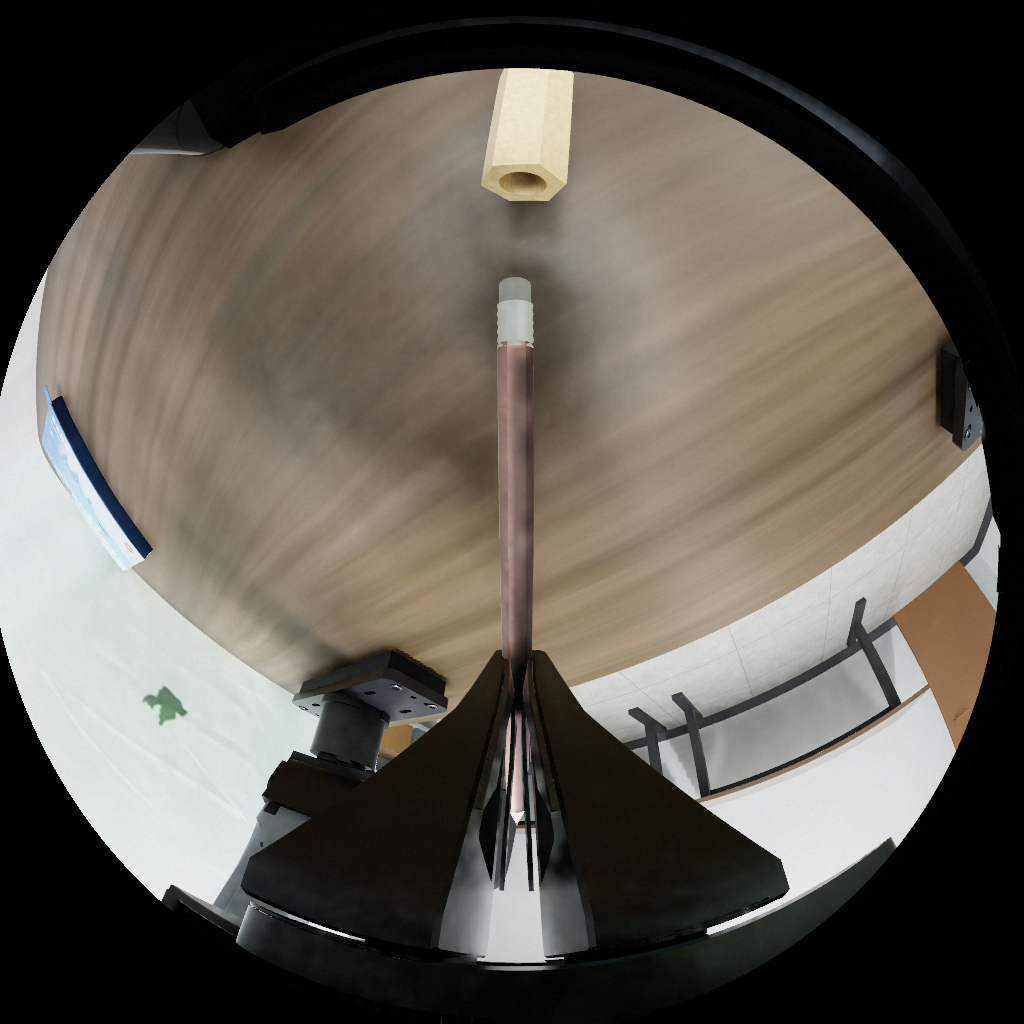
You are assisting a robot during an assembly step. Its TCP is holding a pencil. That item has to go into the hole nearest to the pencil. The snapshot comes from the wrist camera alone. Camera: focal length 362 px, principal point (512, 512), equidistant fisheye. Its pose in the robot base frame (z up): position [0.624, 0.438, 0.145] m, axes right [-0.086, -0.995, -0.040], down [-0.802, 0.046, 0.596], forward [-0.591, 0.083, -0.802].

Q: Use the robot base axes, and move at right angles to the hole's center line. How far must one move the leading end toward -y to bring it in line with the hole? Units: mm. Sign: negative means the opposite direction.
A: -0.6
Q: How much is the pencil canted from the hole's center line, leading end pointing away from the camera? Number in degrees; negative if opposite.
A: 5.5
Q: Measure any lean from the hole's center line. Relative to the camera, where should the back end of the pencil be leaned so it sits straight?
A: Away from the camera
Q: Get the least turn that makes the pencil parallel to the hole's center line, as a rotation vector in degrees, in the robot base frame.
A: [-3, -5, -5]
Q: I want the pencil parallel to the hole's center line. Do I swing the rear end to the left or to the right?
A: Left
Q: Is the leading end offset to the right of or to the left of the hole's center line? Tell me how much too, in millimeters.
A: Right, 0.6 mm
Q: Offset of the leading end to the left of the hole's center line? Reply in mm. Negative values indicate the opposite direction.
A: -0.6
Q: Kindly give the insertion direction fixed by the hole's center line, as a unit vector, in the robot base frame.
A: [0.94, -0.16, -0.31]
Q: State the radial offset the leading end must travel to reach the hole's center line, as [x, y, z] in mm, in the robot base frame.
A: [0.1, 0.6, -0.1]
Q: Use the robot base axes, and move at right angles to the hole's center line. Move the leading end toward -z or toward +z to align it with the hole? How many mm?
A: -z, 0.1 mm
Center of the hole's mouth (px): (522, 183)
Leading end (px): (514, 281)
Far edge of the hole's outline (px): (521, 194)
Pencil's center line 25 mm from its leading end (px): (515, 389)
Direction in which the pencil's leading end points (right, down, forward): [-0.01, -0.97, -0.23]
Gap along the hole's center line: 26.9 mm
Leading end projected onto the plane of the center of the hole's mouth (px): (525, 183)
